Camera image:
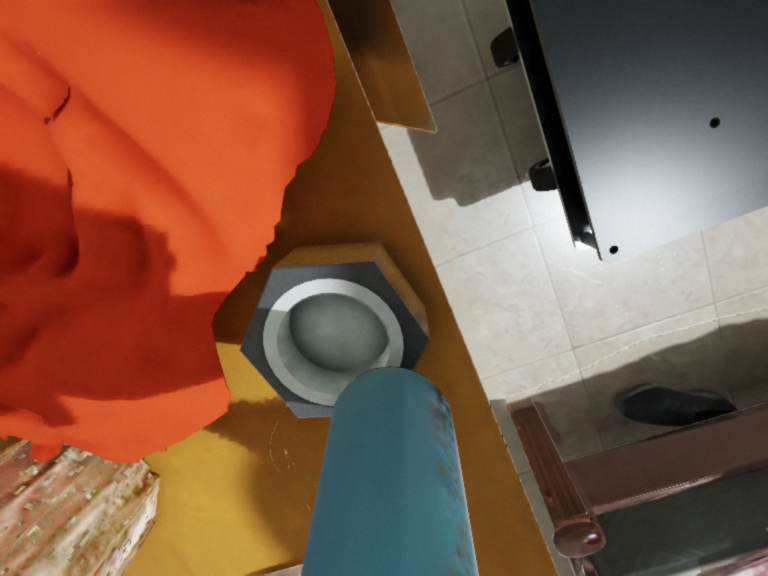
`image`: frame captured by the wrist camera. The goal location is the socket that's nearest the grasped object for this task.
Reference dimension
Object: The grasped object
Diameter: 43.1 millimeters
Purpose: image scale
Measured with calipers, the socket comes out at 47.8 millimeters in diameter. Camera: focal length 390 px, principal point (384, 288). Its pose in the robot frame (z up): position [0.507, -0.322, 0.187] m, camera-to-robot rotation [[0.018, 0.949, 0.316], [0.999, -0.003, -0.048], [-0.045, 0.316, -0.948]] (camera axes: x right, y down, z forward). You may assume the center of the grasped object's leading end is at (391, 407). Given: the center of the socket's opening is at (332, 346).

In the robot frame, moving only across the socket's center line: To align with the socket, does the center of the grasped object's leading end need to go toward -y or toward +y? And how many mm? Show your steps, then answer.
Move to the right ≈ -27.7 mm, along [0.20, 0.98, 0.00]
Move away from the viewer ≈ -8.4 mm, along [0.98, -0.20, 0.00]
y: -27.7 × 0.98 + -8.4 × -0.2 = -25.5 mm
Final answer: 25.5 mm -y
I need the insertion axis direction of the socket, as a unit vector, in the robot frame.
[0.00, 0.00, -1.00]
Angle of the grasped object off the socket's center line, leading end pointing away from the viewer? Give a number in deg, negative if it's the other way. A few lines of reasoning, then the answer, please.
If it were straight, the grasped object would be seen about 36° from end-on
It's seen about 42° from end-on
Its tail end leans 42 - 36 = 6° away from the viewer, so its leading end points toward the viewer
Final answer: -6
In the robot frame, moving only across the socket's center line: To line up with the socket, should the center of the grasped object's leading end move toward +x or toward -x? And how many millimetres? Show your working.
Move to the right ≈ -27.7 mm, along [0.20, 0.98, 0.00]
Move away from the viewer ≈ -8.4 mm, along [0.98, -0.20, 0.00]
x: -27.7 × 0.2 + -8.4 × 0.98 = -13.8 mm
Final answer: 13.8 mm -x
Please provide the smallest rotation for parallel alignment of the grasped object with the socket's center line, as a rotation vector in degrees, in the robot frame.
[1, -6, 0]
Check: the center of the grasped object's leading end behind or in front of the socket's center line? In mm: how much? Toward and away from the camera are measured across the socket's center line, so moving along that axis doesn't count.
8.4 mm behind
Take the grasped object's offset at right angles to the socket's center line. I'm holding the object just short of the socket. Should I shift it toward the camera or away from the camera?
I should shift it toward the camera.
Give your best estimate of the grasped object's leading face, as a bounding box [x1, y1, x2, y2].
[340, 365, 443, 446]
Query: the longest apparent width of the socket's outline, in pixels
114
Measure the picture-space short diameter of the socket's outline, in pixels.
101
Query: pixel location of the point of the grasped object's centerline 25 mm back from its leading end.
(391, 462)
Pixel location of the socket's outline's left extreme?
(277, 335)
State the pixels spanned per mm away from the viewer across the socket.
2.1
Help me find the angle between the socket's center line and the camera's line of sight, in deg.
29
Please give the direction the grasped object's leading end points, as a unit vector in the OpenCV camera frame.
[0.03, -0.42, 0.91]
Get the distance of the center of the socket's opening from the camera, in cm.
16.8 cm
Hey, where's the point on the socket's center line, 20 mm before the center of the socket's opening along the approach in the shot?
(323, 370)
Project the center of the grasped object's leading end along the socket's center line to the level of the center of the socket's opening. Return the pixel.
(393, 375)
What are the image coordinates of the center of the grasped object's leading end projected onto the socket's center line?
(322, 375)
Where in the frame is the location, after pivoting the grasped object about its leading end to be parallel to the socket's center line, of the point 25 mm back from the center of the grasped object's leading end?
(389, 456)
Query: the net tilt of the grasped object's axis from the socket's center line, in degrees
6
